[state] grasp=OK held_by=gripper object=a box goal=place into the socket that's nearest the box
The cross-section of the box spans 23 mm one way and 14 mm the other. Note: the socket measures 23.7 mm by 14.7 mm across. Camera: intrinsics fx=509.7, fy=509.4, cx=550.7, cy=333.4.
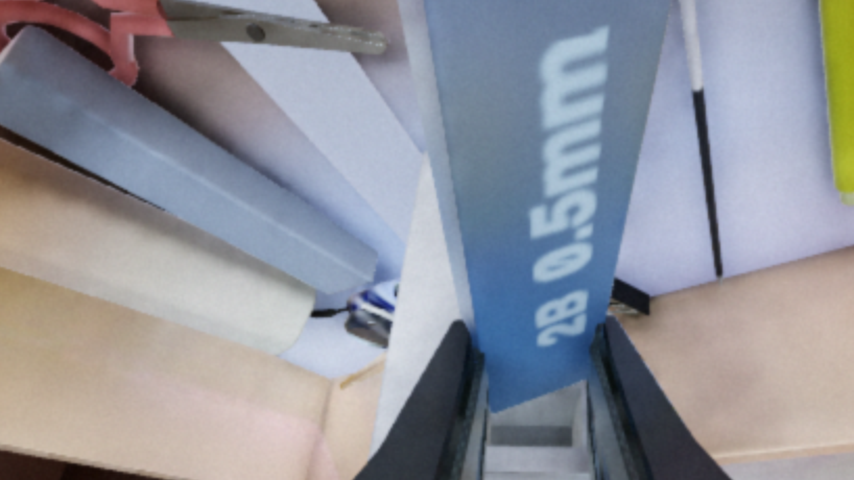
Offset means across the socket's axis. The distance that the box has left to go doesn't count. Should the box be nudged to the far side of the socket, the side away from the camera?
No
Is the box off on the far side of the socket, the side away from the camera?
Yes
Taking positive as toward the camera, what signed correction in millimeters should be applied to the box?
+5.2 mm
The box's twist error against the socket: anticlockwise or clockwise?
The twist error is anticlockwise.
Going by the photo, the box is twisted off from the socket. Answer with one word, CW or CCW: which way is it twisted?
CCW
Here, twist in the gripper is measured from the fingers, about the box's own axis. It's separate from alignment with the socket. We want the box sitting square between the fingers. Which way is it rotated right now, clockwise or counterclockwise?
Right now it's rotated counterclockwise, by 22°.
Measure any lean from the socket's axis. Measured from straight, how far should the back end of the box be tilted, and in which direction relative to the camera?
6°, toward the camera
